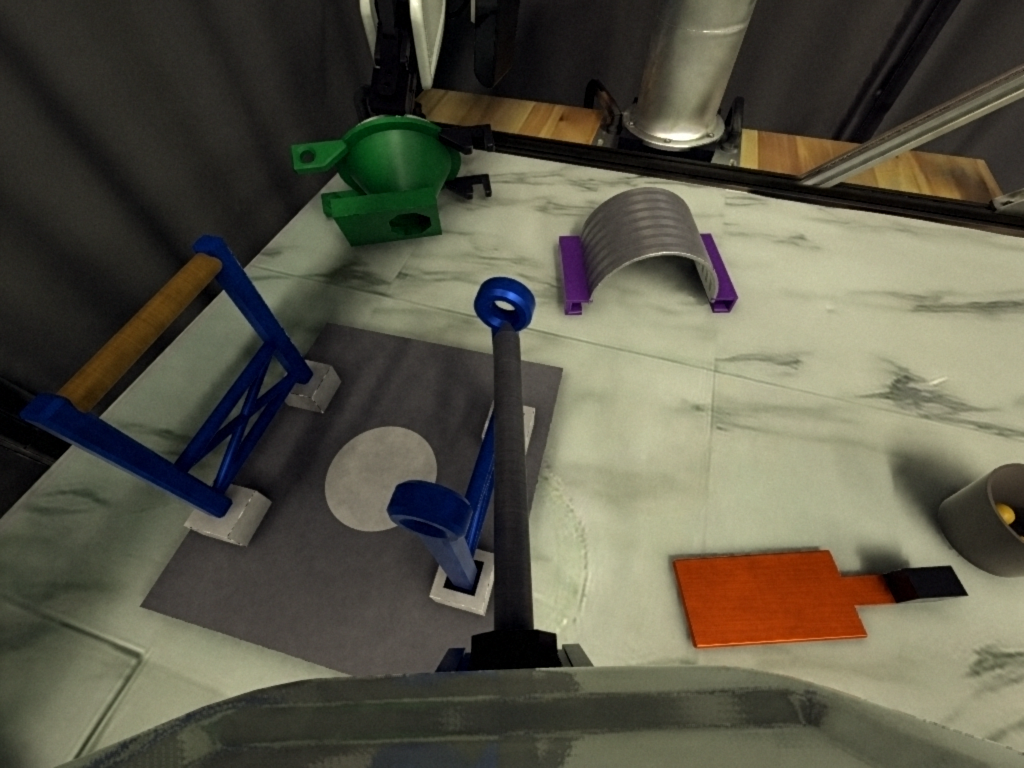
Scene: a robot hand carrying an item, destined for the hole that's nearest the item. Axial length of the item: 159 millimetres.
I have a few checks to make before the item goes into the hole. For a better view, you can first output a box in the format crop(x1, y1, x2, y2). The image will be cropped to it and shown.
crop(460, 280, 580, 400)
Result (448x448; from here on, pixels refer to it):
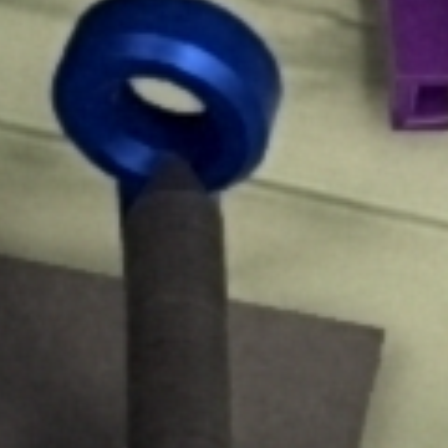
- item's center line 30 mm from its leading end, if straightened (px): (107, 357)
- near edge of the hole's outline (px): (169, 86)
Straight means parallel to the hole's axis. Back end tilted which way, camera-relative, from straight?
Toward the camera.
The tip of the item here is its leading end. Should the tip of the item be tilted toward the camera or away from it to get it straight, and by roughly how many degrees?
Toward the camera, 6°
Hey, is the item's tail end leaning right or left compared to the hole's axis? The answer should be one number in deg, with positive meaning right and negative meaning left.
+15
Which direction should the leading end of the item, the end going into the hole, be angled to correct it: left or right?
right
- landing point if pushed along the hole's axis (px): (176, 157)
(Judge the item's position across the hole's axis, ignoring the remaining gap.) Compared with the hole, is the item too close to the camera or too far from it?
Too far
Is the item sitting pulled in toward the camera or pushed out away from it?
Pushed out away from the camera, 3.4 mm.
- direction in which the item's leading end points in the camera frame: [-0.03, -0.81, 0.58]
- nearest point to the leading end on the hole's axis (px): (150, 139)
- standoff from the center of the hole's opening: 0.0017 m
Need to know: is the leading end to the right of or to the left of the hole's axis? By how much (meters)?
right, 0.0037 m
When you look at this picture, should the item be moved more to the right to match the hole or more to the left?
left
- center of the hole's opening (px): (154, 130)
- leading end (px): (173, 167)
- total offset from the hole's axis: 0.0050 m
